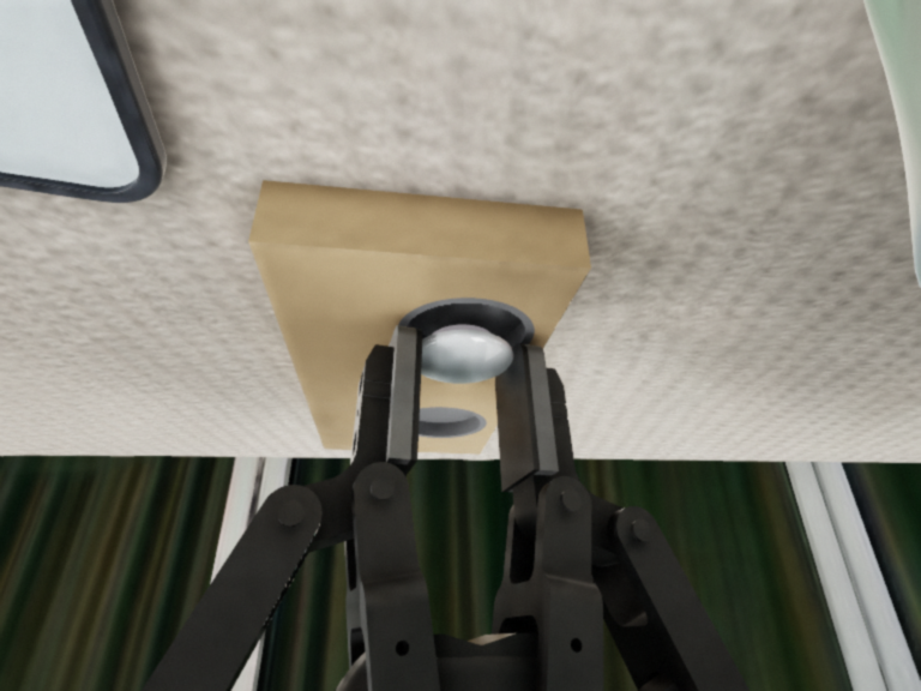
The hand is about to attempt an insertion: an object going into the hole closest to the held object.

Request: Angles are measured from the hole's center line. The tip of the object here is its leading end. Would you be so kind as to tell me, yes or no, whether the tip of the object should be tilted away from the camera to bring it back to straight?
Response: No
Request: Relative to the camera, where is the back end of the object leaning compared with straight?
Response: Toward the camera
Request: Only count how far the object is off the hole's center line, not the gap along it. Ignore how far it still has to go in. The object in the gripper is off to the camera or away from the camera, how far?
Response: Away from the camera, 3.2 mm.
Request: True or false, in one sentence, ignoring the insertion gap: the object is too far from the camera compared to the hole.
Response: True, it is too far from the camera.
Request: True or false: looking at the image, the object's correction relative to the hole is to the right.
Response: True
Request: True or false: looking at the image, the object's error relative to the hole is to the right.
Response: False
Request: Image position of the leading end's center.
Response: (461, 341)
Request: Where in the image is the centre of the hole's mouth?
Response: (465, 335)
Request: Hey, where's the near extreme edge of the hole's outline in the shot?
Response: (465, 303)
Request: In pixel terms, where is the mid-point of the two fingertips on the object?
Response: (462, 371)
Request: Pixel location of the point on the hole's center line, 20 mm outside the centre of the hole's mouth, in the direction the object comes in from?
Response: (466, 400)
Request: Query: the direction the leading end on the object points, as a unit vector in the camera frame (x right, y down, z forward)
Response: [-0.02, -0.87, 0.49]
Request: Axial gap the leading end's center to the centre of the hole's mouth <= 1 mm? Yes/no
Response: yes
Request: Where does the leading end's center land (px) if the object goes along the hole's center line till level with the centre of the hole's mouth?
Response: (461, 340)
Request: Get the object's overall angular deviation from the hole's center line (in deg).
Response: 2.1 deg
